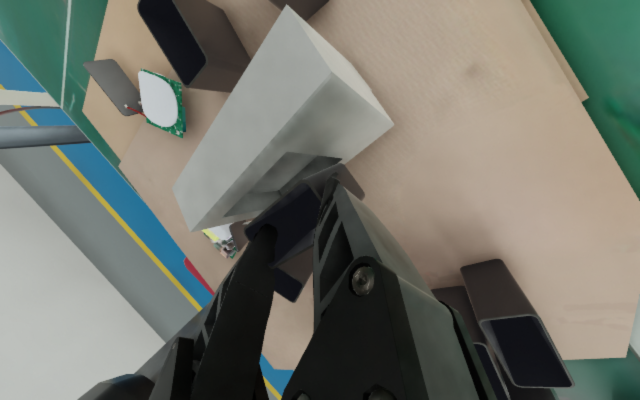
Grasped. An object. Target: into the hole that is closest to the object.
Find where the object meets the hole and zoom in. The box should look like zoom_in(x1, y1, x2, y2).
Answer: zoom_in(170, 110, 400, 340)
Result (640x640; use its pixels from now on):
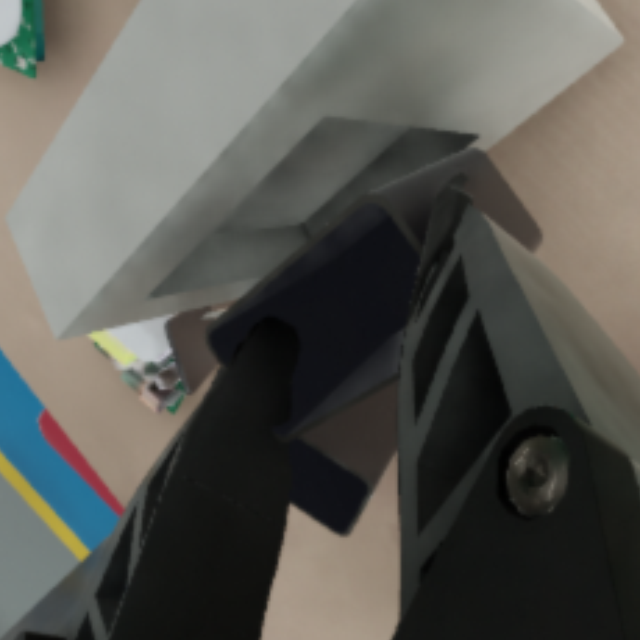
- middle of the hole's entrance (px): [323, 212]
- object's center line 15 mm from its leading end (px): [386, 287]
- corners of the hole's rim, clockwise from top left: [324, 115], [482, 135], [322, 264], [143, 300]
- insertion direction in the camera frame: [-0.49, -0.85, 0.19]
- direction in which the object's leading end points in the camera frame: [-0.58, -0.81, -0.01]
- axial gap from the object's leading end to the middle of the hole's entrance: 6 mm
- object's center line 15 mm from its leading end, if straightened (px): [378, 291]
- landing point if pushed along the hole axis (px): [332, 207]
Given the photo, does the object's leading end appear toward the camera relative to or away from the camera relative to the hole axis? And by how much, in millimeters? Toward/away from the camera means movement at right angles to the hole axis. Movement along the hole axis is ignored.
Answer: 0 mm
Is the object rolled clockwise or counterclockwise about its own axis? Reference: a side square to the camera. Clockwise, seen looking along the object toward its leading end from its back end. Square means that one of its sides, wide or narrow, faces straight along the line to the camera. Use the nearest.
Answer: counterclockwise
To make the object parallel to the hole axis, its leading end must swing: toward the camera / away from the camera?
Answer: away
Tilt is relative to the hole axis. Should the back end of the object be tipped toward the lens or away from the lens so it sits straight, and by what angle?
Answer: Toward the lens, 10.6°
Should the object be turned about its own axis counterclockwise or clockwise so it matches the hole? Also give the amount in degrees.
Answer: clockwise, 0.2 deg
